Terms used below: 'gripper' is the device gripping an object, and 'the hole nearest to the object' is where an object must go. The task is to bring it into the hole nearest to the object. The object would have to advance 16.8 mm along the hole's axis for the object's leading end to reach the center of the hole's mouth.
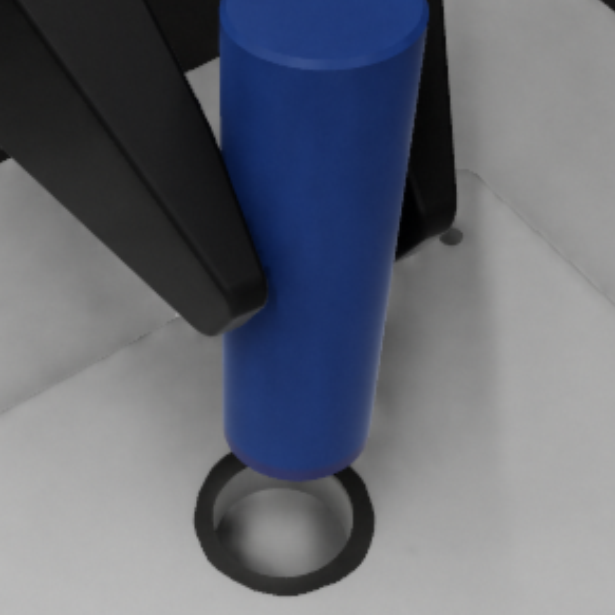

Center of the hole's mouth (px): (282, 514)
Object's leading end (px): (295, 426)
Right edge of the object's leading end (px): (369, 431)
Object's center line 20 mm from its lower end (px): (305, 290)
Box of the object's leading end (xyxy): [222, 373, 369, 484]
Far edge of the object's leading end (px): (300, 373)
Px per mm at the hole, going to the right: 8.2
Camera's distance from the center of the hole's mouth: 14.8 cm
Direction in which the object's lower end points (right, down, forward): [0.03, 0.58, 0.82]
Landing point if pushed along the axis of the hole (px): (289, 503)

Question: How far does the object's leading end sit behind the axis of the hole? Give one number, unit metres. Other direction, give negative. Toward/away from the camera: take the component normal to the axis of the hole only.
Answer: 0.0017

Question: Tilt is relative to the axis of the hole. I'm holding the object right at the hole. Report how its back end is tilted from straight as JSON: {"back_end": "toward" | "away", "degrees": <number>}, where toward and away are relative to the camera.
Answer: {"back_end": "away", "degrees": 7.3}

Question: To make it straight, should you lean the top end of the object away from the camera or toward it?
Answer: toward
